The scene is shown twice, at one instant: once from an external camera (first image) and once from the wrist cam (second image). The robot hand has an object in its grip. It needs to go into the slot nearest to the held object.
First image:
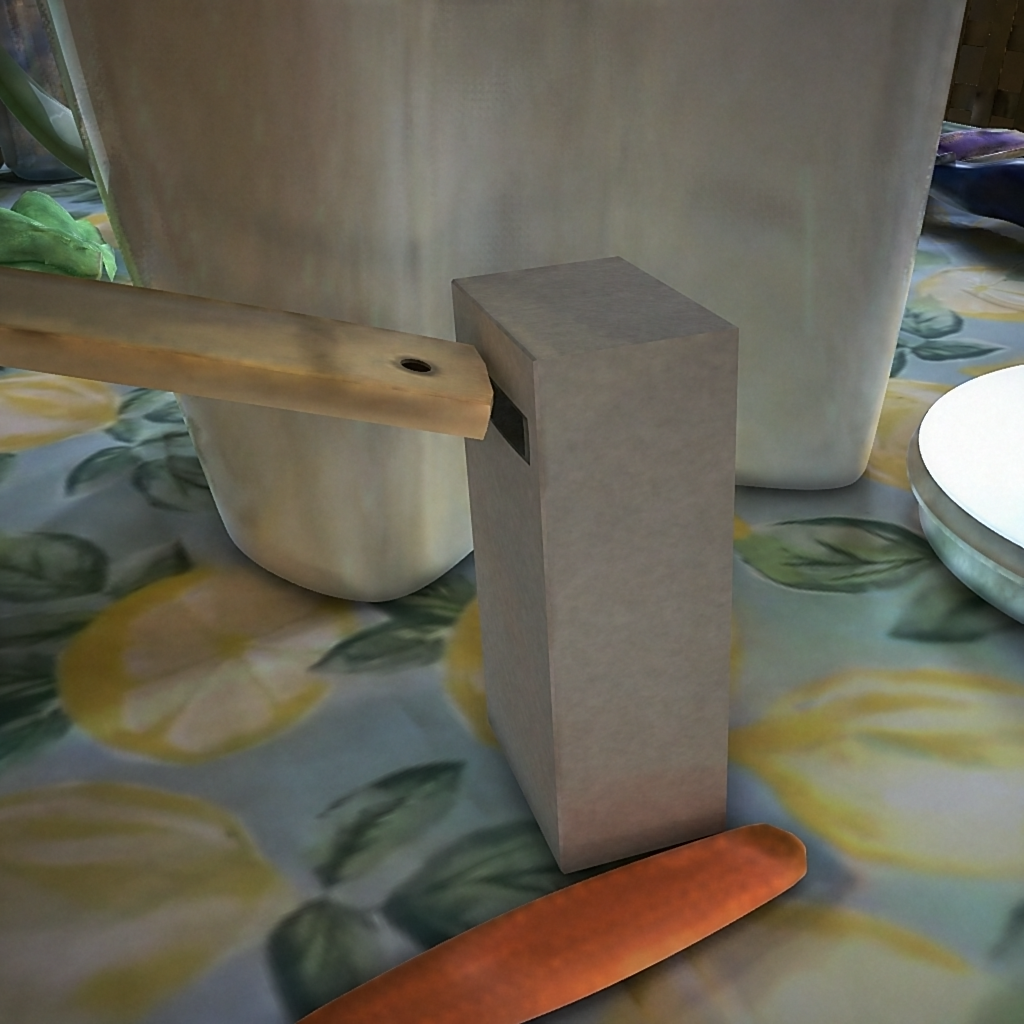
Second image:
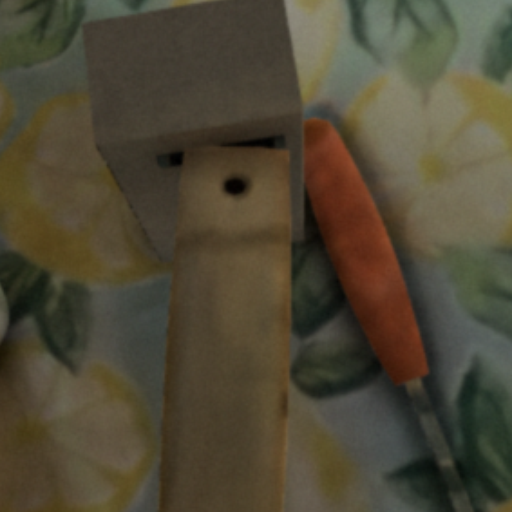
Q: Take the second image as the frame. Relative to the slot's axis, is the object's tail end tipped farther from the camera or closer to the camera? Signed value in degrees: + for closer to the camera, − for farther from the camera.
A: 16
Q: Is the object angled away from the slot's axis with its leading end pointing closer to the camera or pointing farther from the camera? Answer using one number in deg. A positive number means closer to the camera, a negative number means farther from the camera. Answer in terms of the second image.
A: -16
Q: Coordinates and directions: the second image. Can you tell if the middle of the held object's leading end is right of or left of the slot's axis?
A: right
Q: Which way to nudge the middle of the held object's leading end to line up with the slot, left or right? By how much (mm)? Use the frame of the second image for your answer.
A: left, 3.5 mm
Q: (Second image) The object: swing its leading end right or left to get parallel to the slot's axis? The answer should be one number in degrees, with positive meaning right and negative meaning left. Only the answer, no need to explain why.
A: -8
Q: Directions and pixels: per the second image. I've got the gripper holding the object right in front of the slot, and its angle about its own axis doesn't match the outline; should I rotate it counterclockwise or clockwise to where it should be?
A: Rotate it 5° counterclockwise.
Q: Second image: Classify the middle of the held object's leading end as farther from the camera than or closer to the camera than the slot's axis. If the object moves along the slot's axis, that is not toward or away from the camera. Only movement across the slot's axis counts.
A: closer
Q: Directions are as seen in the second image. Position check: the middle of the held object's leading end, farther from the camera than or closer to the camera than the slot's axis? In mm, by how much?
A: closer, 5.0 mm
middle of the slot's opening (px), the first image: [500, 410]
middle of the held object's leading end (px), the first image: [487, 393]
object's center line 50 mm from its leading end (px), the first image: [177, 341]
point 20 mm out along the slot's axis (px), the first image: [385, 429]
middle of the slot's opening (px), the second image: [221, 152]
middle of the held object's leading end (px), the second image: [235, 152]
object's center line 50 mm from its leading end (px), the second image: [229, 328]
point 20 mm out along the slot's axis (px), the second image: [232, 225]
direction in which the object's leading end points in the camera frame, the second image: [0.03, -0.86, 0.51]
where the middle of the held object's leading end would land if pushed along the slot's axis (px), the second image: [233, 142]
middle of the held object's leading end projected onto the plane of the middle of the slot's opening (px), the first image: [504, 390]
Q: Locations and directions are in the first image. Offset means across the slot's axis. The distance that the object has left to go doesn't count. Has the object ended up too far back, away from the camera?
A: No
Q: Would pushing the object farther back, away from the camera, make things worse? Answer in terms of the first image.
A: No
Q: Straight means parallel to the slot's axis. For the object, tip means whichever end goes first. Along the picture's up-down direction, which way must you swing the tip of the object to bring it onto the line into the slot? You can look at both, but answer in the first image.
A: Upward
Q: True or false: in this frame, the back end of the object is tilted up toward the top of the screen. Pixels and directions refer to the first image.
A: True
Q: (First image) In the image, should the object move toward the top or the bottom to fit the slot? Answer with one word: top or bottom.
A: bottom
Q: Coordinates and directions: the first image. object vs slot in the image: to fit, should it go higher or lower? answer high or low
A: low
